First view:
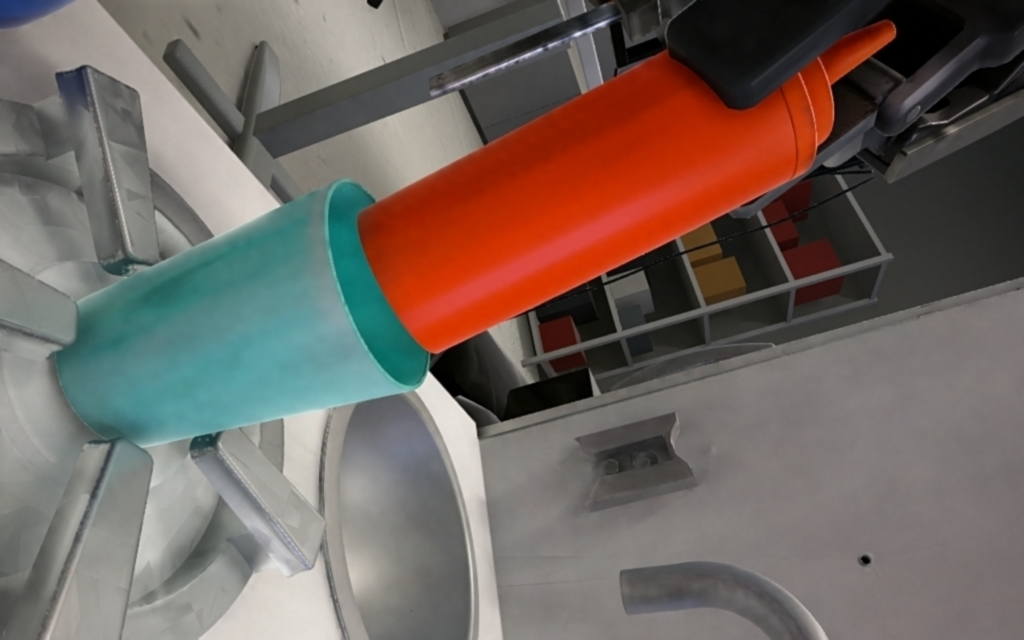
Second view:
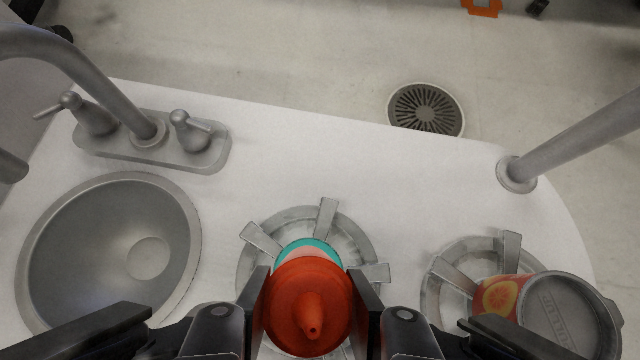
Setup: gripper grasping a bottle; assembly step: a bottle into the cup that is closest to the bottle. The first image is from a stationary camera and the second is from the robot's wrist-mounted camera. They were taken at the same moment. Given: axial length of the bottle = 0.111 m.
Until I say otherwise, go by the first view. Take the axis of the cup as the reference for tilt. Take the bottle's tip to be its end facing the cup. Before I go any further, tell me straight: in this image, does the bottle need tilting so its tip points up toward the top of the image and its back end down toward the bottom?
Yes
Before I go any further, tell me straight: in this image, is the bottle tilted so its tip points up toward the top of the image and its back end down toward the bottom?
No
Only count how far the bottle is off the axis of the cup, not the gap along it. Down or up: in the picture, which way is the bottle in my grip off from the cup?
down
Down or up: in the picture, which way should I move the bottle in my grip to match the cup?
up
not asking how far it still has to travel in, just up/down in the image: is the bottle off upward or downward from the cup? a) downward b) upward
a
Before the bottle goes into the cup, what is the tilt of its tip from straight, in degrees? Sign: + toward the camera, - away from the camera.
+4.4°
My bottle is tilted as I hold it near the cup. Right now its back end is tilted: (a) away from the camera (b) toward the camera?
a
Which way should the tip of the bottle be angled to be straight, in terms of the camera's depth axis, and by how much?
Away from the camera, 4.4°
